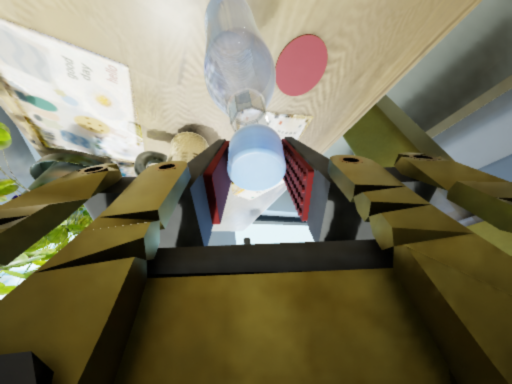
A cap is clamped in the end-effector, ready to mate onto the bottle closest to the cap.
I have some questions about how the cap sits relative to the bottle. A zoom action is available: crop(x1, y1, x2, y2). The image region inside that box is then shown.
crop(180, 80, 310, 210)
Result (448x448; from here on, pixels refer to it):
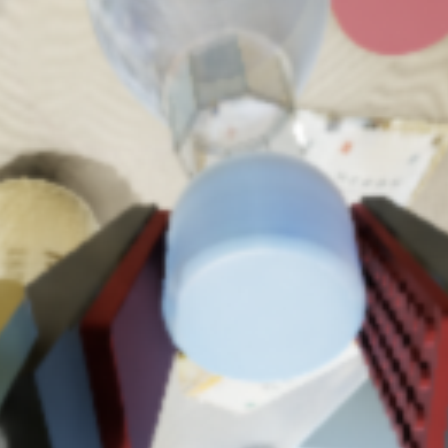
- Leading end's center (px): (260, 233)
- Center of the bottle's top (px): (241, 152)
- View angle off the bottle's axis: 37°
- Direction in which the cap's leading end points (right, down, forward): [-0.04, -0.77, 0.63]
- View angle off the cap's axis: 36°
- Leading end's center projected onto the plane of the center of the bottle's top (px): (243, 153)
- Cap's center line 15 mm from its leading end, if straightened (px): (274, 298)
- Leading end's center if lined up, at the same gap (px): (258, 233)

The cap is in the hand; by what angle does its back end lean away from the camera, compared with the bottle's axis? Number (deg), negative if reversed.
-9

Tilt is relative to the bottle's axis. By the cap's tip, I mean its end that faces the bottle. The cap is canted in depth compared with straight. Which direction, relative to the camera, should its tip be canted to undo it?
Toward the camera

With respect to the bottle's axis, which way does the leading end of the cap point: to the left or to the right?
Right
